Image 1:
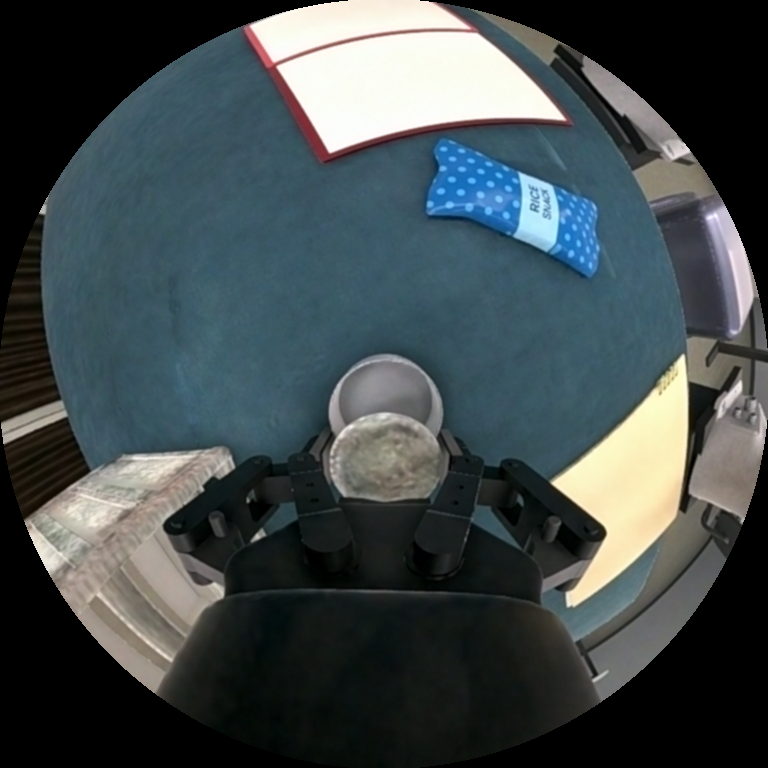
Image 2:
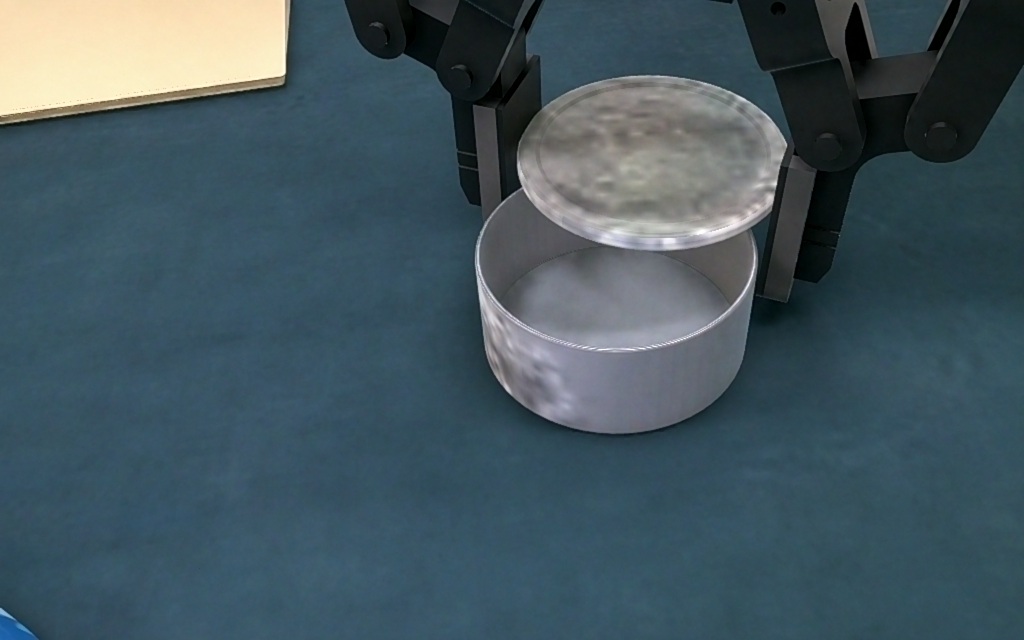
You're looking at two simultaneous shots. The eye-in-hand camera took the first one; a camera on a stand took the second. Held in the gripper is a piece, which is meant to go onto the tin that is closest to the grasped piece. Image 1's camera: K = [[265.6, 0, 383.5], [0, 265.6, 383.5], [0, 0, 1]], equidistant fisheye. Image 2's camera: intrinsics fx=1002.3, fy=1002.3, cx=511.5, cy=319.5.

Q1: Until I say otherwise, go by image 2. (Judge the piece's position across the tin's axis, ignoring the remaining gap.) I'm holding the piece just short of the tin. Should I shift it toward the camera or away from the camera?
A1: I should shift it toward the camera.
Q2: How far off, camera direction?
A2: 25 mm too far from the camera.
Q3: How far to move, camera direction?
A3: 25 mm toward the camera.
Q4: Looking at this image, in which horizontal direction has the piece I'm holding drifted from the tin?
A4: To the right.
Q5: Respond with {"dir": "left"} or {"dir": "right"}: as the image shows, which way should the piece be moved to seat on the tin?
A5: {"dir": "left"}
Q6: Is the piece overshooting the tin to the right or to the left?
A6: right
